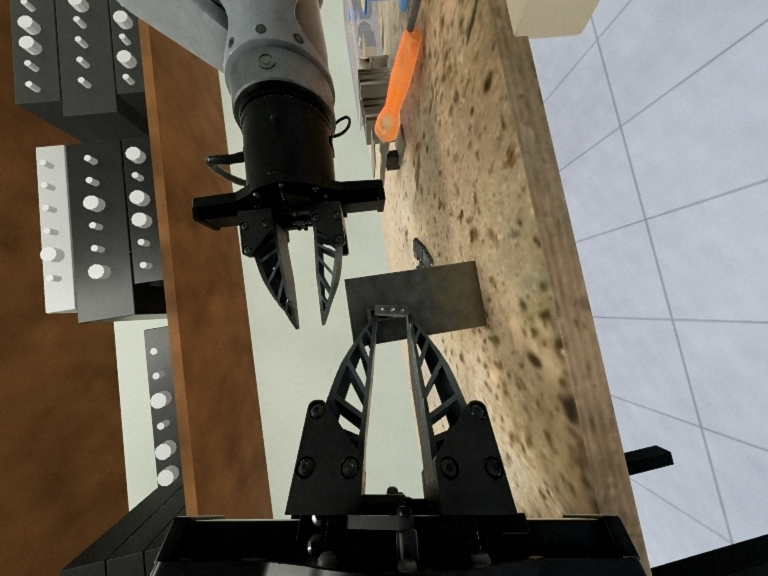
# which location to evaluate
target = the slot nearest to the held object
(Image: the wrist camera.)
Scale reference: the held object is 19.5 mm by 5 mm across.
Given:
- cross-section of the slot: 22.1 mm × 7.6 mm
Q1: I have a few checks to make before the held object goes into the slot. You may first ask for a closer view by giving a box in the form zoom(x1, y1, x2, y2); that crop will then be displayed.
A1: zoom(340, 260, 440, 360)
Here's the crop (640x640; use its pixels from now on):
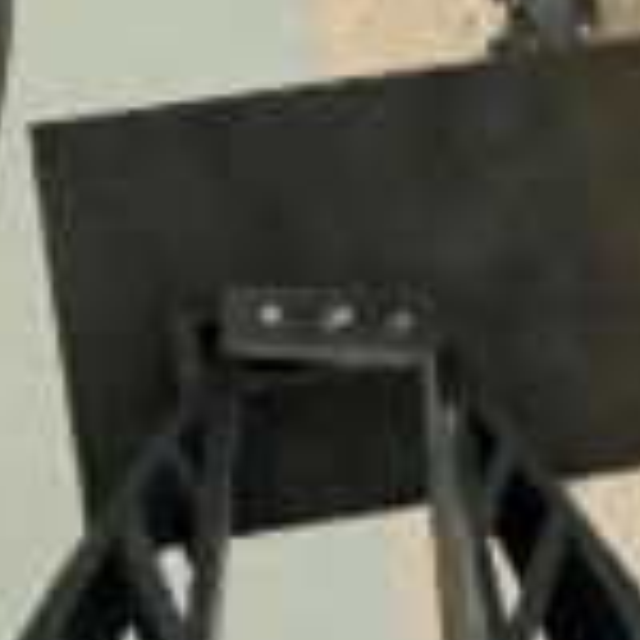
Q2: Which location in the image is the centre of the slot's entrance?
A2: (299, 340)
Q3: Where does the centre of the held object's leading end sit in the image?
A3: (323, 337)
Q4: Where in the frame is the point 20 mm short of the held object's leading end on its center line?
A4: (331, 322)
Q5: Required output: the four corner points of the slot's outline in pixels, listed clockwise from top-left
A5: (196, 322), (391, 291), (401, 359), (206, 390)
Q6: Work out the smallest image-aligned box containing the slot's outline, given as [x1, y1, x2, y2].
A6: [196, 291, 401, 390]
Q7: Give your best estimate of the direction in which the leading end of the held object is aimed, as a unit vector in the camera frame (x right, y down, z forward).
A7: [-0.01, 0.17, 0.99]
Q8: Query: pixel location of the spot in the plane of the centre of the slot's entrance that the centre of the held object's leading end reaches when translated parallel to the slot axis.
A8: (315, 335)
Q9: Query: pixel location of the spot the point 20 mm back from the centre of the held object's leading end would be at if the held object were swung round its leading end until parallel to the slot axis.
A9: (344, 341)
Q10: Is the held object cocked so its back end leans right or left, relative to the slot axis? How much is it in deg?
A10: Left, 3.6 deg
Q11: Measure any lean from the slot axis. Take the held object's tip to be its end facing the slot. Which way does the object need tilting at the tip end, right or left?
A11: Left
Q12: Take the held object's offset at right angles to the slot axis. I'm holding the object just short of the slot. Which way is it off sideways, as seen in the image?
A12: Right.
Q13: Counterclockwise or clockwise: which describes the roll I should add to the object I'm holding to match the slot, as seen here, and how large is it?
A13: Counterclockwise, 12.1°.
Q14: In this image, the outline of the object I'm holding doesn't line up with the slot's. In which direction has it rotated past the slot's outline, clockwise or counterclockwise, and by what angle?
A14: Clockwise, 12.1°.
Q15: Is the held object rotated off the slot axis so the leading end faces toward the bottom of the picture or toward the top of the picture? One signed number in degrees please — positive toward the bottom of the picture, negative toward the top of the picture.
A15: 5.0
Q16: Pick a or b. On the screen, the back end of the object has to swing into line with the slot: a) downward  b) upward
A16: a
